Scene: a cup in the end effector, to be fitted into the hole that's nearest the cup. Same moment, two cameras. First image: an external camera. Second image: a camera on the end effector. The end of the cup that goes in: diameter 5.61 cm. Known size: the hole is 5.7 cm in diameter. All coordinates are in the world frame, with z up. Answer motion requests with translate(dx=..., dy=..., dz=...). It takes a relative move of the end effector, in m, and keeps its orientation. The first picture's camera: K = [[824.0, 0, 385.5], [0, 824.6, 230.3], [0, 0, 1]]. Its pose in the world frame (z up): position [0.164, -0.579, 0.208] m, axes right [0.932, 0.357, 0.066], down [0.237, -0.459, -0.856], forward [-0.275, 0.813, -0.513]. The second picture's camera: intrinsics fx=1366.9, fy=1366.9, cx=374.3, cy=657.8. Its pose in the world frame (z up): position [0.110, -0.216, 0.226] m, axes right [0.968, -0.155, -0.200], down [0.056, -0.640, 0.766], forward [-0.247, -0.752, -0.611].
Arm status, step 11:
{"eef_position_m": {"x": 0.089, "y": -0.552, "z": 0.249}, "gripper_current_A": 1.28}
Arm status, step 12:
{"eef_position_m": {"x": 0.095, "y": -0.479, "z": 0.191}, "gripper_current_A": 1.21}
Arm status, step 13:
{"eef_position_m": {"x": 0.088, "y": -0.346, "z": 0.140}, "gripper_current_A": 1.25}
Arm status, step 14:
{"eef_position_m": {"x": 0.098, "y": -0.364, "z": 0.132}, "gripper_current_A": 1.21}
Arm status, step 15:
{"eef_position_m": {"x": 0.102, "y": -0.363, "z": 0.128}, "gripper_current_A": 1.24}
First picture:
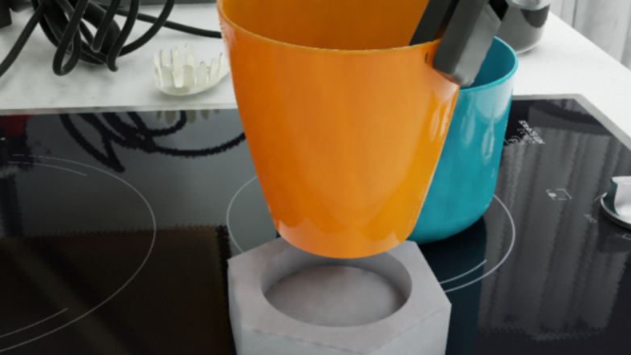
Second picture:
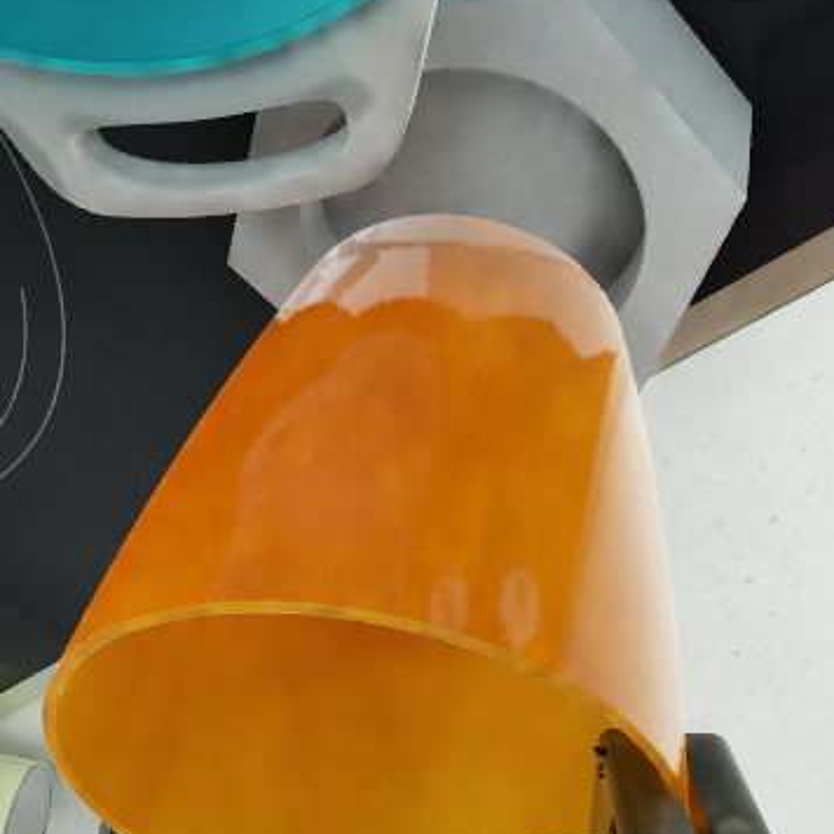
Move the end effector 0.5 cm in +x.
translate(dx=0.005, dy=0.000, dz=0.000)

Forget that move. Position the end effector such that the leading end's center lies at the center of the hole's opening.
translate(dx=-0.003, dy=0.001, dz=-0.029)
